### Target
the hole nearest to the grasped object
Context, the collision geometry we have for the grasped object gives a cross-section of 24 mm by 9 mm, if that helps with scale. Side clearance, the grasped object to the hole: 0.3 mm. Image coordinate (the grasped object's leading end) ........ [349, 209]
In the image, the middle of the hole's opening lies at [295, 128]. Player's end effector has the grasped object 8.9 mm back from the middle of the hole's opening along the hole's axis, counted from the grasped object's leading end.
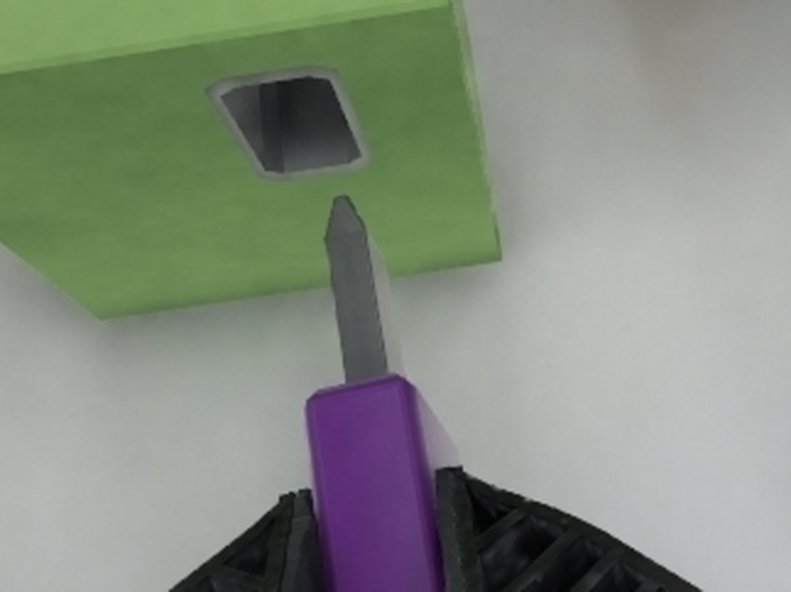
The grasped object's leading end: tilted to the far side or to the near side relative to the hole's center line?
Far side
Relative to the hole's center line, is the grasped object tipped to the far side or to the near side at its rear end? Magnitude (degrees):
5 deg to the near side
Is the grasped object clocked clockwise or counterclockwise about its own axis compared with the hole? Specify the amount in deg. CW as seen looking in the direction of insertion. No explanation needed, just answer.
3 deg counterclockwise
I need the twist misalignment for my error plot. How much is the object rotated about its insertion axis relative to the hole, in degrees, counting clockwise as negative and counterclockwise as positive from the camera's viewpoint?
3°
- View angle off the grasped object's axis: 68 deg
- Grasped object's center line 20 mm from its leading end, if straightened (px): [374, 446]
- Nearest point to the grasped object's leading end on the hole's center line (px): [304, 223]
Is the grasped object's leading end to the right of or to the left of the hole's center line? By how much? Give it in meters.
0.0041 m right
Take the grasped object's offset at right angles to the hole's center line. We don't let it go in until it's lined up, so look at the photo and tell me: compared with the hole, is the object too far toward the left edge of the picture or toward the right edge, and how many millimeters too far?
Toward the right edge, 4.1 mm
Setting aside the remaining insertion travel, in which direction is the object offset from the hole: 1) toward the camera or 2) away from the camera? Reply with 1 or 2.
1
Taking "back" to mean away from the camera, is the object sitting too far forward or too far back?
too far forward
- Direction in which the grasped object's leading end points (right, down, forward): [-0.17, -0.82, 0.54]
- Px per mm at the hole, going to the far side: 3.7
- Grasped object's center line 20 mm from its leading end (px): [386, 439]
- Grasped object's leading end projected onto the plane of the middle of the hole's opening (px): [339, 113]
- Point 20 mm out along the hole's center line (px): [316, 348]
